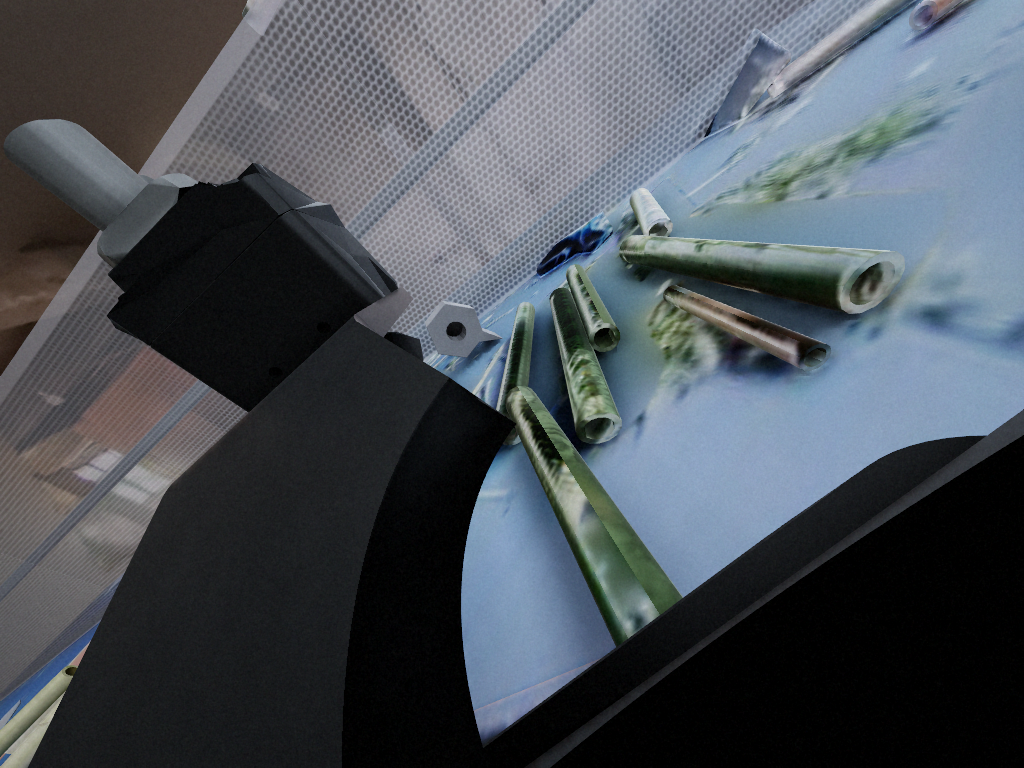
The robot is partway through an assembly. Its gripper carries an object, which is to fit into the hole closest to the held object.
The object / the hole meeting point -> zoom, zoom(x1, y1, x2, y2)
zoom(430, 260, 660, 490)
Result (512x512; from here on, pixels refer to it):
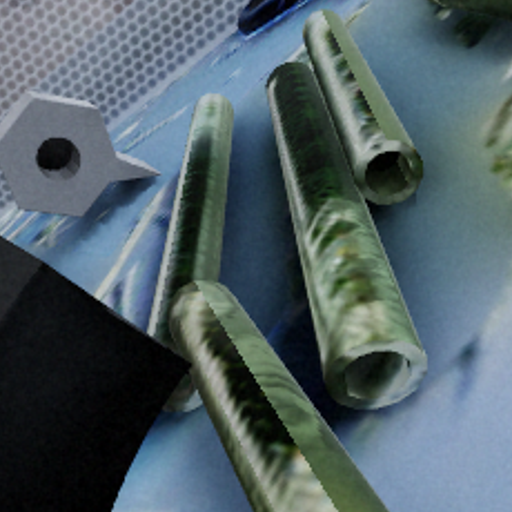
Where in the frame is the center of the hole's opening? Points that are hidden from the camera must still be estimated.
[58, 159]
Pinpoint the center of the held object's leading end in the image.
[202, 314]
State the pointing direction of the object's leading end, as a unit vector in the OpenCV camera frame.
[-0.22, -0.37, 0.90]
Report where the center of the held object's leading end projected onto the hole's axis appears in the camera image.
[150, 276]
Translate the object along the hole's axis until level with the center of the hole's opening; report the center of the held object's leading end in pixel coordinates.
[88, 181]
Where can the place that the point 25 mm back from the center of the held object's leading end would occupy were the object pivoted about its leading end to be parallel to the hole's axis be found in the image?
[228, 344]
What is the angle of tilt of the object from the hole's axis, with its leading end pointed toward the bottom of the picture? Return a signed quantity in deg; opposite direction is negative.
-2.9
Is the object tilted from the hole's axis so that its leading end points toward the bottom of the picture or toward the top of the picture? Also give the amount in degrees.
2.9 deg up
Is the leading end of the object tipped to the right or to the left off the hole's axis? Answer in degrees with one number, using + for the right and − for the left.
3.9
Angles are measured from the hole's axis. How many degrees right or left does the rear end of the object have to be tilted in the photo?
3.9° right.
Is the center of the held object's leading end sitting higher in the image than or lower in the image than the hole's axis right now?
lower
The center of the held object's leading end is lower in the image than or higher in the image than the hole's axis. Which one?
lower
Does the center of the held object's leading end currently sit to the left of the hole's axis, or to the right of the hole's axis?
right
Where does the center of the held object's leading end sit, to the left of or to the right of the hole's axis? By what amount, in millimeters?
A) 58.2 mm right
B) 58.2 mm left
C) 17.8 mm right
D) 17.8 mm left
C
